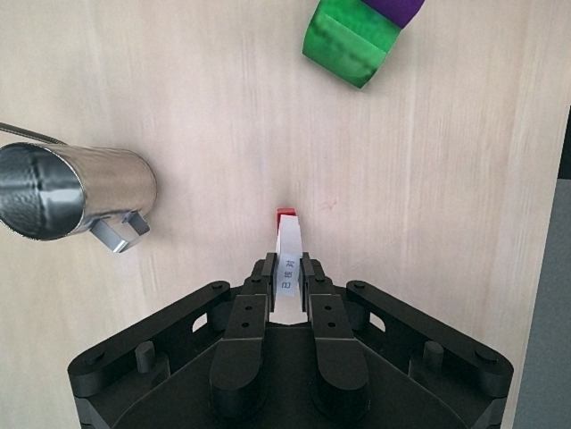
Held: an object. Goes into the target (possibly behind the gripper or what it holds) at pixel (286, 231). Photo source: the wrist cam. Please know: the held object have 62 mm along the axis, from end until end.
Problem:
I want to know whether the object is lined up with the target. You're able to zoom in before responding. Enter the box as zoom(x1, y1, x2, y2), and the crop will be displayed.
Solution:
zoom(240, 190, 340, 290)
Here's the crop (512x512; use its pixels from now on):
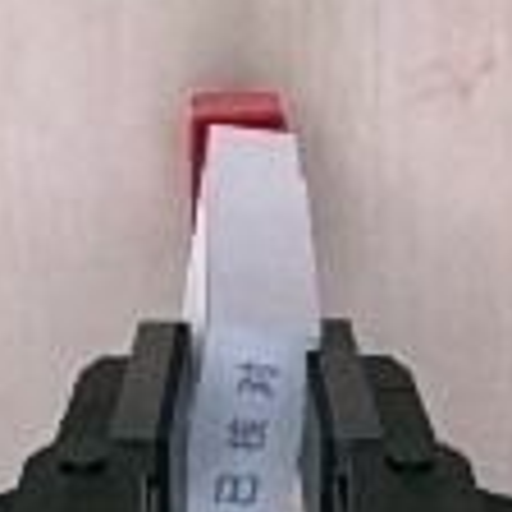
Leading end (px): [238, 218]
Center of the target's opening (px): [240, 214]
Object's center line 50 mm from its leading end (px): [243, 385]
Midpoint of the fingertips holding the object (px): [245, 410]
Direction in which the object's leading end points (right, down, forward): [-0.01, -0.38, 0.92]
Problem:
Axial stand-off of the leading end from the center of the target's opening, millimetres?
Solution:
Unclear at this size: probably 0 to 22 mm. A closer look would help.
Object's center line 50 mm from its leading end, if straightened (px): [244, 321]
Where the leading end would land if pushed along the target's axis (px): [238, 212]
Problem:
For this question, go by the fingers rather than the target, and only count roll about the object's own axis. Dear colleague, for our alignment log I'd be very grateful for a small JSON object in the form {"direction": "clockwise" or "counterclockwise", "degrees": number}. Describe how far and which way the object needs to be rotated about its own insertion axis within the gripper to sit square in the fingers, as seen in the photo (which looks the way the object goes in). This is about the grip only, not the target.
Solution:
{"direction": "counterclockwise", "degrees": 8.5}
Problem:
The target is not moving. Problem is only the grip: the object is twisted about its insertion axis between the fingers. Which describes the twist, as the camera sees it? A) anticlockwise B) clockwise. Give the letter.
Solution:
B
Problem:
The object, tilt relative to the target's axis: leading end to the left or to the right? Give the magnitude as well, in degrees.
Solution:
Right, 0.9 degrees
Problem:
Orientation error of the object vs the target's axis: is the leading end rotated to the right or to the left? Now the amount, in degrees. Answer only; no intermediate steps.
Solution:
Right, 0.9 degrees
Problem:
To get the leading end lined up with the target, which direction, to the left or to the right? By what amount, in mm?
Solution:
Right, 0.3 mm
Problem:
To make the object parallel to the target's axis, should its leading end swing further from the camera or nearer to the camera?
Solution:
Further
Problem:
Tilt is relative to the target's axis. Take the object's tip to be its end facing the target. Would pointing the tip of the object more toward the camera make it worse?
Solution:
Yes
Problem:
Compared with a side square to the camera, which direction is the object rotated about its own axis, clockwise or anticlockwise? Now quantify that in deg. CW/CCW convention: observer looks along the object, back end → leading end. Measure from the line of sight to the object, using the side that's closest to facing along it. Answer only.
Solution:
Clockwise, 9.5 degrees
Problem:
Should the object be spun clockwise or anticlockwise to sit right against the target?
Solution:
anticlockwise
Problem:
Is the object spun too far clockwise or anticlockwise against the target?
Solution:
clockwise
